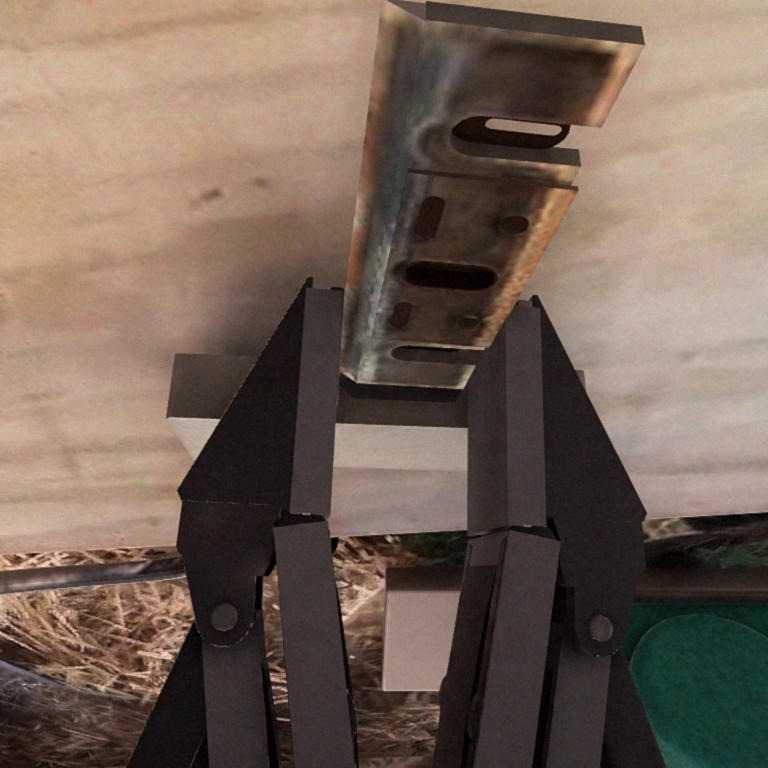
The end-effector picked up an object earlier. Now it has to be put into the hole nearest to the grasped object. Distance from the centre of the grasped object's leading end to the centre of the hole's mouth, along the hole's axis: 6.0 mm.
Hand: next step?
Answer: Tilt the object's tail end 2° left and 3° closer to the camera, pivoting on its leading end. Then slide it straight in.
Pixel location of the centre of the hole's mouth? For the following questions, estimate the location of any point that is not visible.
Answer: (399, 388)
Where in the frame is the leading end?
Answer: (399, 379)
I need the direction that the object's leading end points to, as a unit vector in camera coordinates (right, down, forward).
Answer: [-0.12, 0.42, 0.90]
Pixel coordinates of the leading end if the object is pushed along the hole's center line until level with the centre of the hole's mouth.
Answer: (397, 389)
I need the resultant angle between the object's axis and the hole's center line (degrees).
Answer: 4°
